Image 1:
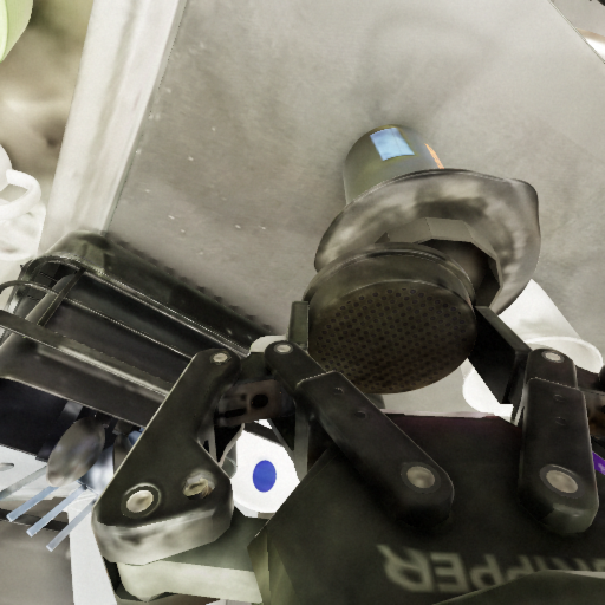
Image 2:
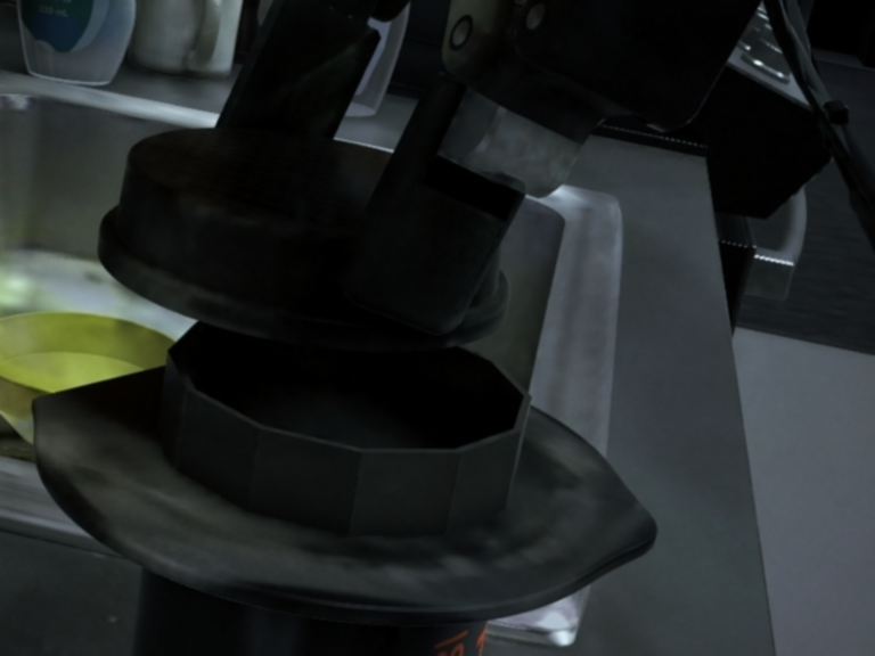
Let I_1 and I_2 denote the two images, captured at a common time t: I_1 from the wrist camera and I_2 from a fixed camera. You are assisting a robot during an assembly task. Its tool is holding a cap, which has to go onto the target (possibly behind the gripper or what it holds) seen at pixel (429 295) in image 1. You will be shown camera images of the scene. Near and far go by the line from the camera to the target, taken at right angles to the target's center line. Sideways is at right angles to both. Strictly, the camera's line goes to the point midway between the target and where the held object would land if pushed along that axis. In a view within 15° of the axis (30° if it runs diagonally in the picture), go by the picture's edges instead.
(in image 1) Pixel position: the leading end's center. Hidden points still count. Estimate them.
(384, 313)

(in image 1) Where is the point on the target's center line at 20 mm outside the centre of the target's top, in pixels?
(440, 327)

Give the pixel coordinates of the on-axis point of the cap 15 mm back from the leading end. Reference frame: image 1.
(389, 339)

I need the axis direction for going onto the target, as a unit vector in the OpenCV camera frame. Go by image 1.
[0.02, -0.67, 0.74]

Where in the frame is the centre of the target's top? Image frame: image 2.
(352, 374)

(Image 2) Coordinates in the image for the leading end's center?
(305, 276)

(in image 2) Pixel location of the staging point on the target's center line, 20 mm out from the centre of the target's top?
(371, 265)

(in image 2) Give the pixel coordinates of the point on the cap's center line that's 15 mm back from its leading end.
(318, 196)

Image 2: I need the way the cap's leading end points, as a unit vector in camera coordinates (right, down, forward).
[-0.17, 0.93, 0.33]

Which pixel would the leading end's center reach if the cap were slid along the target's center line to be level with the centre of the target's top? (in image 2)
(297, 328)

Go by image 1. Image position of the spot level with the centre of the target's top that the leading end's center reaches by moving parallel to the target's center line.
(381, 298)

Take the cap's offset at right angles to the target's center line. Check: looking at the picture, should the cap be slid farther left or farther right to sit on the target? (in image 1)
Farther right

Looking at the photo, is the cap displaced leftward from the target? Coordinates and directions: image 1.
Yes

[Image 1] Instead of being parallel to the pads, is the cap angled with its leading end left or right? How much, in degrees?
0°

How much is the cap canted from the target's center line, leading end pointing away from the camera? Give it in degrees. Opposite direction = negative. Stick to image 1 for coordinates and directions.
0
